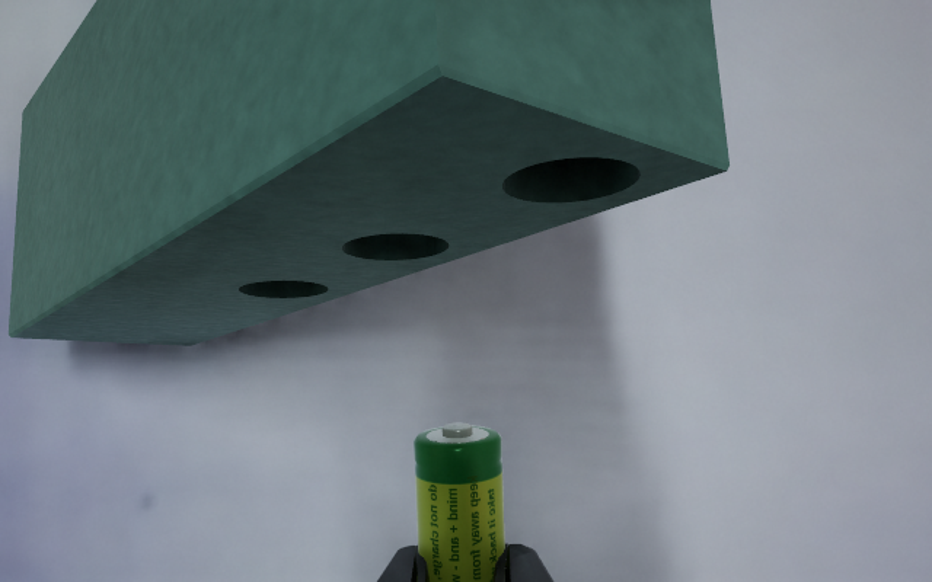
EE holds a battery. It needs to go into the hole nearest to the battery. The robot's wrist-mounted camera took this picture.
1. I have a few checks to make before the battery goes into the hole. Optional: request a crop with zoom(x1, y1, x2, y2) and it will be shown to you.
zoom(190, 92, 680, 582)
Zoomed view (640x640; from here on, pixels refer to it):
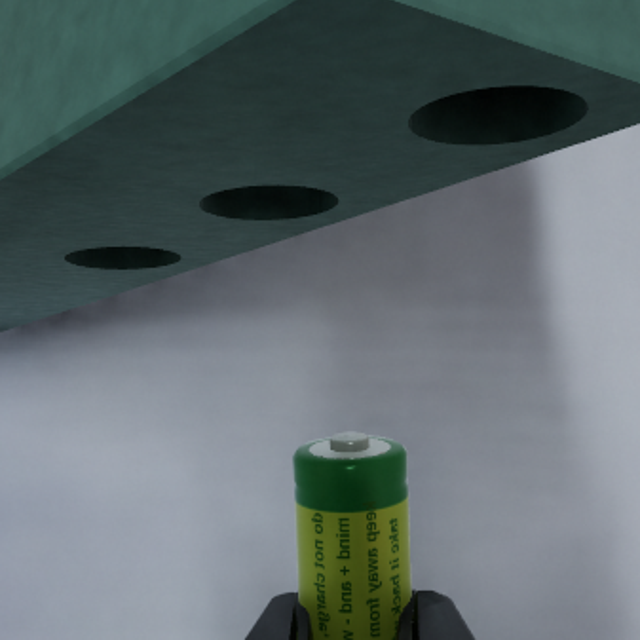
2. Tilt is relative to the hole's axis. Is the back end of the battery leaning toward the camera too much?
No
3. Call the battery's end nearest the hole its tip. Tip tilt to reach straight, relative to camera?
15° away from the camera.
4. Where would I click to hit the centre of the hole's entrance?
[269, 203]
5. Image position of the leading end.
[349, 435]
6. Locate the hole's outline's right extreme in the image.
[338, 201]
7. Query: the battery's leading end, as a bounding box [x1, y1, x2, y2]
[292, 422, 406, 450]
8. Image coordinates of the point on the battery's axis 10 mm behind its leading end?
[353, 544]
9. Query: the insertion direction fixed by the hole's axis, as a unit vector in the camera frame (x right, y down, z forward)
[-0.05, -0.98, 0.19]
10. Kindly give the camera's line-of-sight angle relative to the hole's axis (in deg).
76
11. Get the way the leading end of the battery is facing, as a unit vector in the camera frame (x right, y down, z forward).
[-0.03, -1.00, -0.07]
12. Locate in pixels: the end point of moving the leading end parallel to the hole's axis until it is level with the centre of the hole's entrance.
[338, 200]
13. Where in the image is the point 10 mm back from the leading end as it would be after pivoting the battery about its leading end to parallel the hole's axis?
[354, 551]
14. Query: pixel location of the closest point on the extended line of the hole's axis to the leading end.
[276, 439]
